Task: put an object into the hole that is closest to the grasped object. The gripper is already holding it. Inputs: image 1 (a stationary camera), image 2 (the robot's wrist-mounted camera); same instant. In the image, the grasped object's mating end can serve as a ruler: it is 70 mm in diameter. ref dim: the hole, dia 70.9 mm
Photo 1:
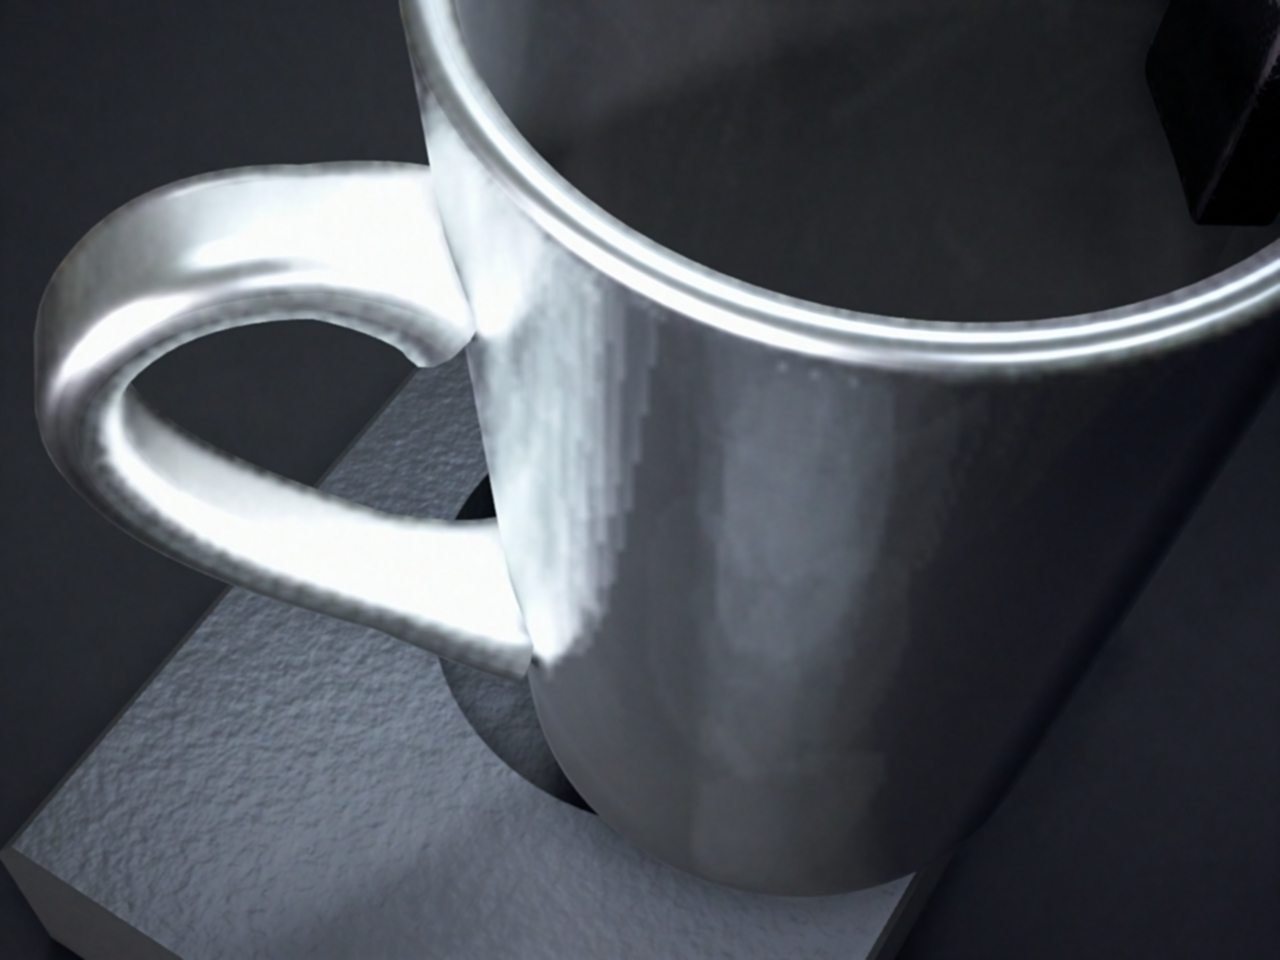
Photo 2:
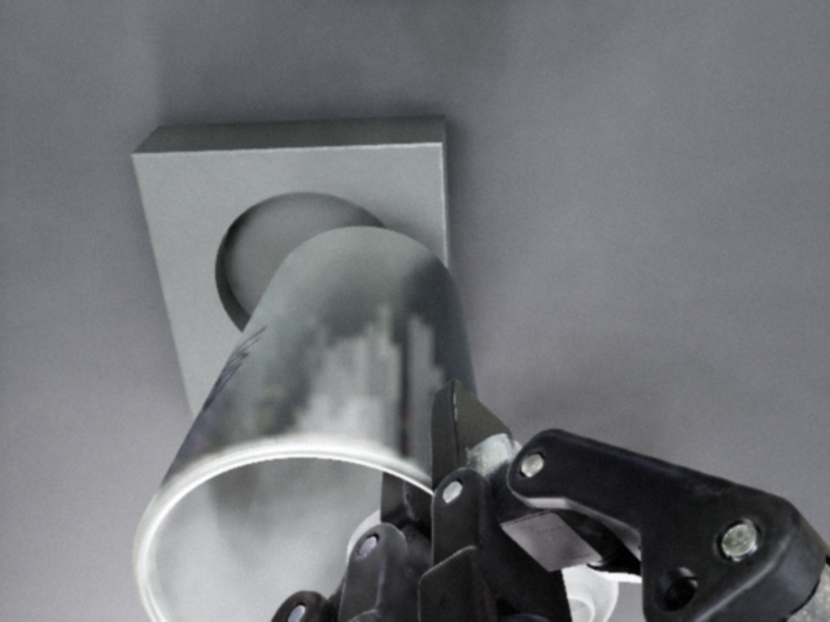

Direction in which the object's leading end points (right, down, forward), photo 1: [-0.03, 0.54, 0.84]
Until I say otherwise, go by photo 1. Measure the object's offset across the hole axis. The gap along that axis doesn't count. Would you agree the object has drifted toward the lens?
Yes
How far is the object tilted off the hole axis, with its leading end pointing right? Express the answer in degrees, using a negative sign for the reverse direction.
-1
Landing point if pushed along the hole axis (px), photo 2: x=368, y=297
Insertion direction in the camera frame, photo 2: [0.06, -0.50, 0.86]
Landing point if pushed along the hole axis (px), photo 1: x=779, y=696
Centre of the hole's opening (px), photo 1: x=681, y=598
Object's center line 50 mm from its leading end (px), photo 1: x=824, y=453
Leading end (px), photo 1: x=784, y=660
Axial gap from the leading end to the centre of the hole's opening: 10.6 mm
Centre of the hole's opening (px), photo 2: x=313, y=283
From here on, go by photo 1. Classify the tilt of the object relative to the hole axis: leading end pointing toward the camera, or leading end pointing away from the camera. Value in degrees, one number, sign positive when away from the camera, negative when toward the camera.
+1
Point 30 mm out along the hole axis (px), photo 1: x=688, y=481
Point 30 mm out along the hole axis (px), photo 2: x=298, y=326
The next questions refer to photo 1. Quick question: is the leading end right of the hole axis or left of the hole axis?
Right
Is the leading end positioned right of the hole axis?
Yes
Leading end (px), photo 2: x=365, y=312
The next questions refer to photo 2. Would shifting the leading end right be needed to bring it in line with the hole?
No
